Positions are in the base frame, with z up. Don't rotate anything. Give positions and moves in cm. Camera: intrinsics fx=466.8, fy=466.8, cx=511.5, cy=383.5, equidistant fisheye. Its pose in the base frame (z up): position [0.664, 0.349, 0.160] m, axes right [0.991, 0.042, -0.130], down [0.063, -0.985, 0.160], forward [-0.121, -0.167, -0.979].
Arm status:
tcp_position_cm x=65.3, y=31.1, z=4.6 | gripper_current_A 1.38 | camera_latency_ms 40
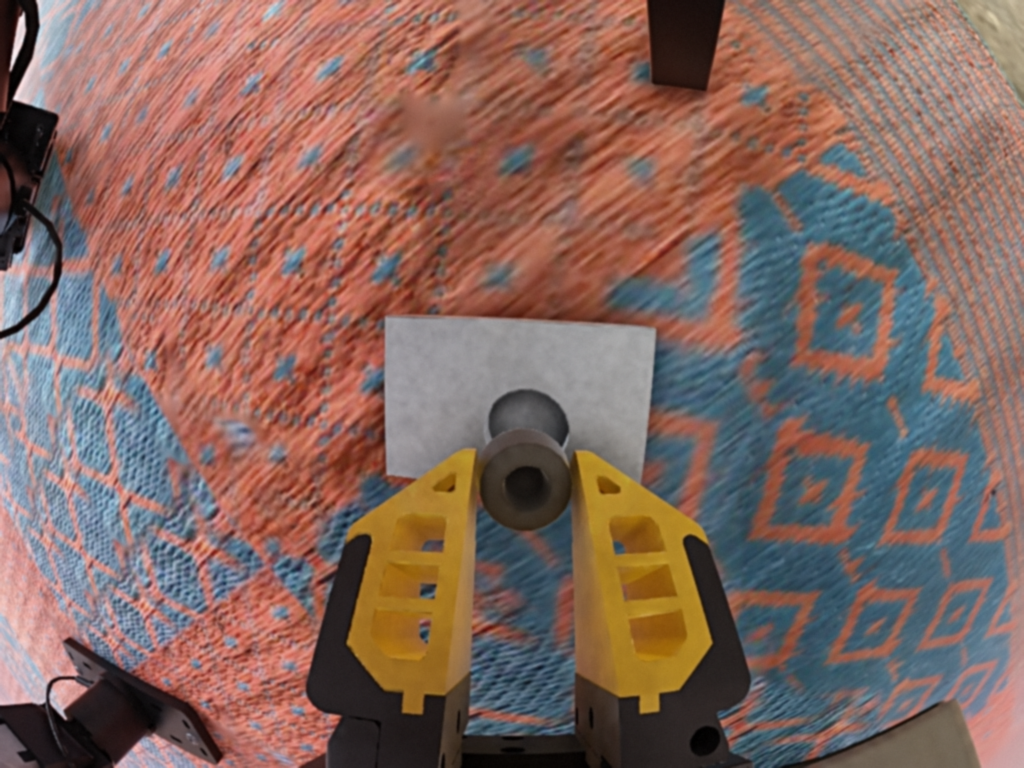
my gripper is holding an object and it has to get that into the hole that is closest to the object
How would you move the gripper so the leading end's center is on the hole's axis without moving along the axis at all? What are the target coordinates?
x=65.2, y=31.8, z=4.6
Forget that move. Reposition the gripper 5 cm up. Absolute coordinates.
x=65.3, y=31.1, z=9.6
